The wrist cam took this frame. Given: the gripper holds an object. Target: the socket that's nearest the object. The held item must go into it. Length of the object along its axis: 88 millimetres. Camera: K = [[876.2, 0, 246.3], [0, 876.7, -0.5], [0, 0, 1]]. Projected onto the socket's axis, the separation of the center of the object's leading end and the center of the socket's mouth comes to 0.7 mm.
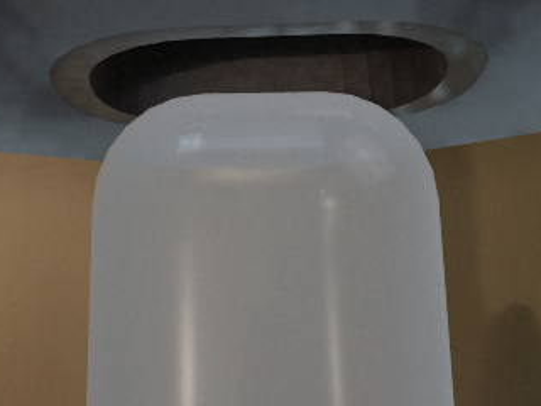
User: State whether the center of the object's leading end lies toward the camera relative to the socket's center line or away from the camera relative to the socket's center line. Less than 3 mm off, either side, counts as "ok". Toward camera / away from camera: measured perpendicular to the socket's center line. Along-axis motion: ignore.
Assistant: ok
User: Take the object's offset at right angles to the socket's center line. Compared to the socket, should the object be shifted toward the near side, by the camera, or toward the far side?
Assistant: Toward the near side, 1.9 mm.
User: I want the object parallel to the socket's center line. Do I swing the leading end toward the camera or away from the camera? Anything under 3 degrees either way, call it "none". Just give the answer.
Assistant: away
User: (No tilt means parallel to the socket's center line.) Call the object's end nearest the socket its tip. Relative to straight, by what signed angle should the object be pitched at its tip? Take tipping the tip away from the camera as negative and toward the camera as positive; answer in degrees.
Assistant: -8°
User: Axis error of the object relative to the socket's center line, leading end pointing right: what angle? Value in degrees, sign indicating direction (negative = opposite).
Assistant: 1
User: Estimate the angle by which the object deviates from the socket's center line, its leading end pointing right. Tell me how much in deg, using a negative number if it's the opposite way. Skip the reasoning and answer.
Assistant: 1
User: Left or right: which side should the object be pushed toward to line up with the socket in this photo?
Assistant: right
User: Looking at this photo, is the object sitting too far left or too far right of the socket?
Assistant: It's sitting too far left.
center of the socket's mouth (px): (268, 84)
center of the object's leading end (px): (262, 96)
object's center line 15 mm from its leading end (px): (265, 245)
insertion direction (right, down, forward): [-0.03, -0.92, 0.40]
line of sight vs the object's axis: 81 degrees
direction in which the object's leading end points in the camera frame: [-0.02, -0.96, 0.27]
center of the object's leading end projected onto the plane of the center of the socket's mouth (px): (262, 90)
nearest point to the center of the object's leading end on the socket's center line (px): (268, 90)
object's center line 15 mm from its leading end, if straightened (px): (268, 244)
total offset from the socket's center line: 2.0 mm
